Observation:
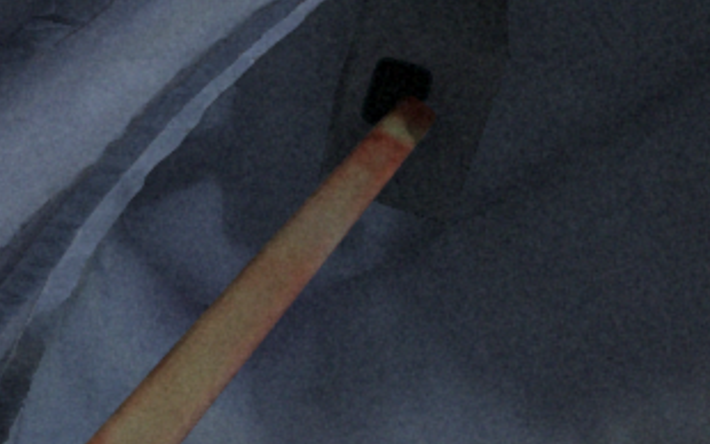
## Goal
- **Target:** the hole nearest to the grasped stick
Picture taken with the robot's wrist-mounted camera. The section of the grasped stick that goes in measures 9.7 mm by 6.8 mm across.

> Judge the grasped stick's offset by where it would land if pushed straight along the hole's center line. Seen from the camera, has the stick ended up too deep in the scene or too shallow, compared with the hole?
Too deep
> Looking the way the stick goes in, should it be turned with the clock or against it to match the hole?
Against it
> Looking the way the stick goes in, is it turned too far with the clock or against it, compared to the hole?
With it
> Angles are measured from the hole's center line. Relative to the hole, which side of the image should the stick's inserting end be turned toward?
Left
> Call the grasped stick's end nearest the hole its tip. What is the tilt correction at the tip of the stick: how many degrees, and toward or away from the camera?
5° toward the camera
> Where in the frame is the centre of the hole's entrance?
x=396, y=95
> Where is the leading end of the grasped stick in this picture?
x=415, y=113
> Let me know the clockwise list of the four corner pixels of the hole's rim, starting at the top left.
x=381, y=58, x=432, y=73, x=411, y=133, x=361, y=117
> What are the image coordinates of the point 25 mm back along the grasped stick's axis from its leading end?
x=378, y=157
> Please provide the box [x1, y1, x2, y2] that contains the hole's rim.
[361, 58, 432, 133]
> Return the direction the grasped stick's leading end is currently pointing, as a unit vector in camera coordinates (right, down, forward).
[0.45, -0.22, 0.86]
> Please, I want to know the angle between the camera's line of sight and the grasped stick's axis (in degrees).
22
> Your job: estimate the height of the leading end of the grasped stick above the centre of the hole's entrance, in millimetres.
3.4
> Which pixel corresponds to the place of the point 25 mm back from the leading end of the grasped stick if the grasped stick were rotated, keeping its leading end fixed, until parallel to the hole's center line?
x=410, y=175
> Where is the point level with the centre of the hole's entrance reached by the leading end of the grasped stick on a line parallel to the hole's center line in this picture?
x=416, y=105
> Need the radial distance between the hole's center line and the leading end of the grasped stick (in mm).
3.8
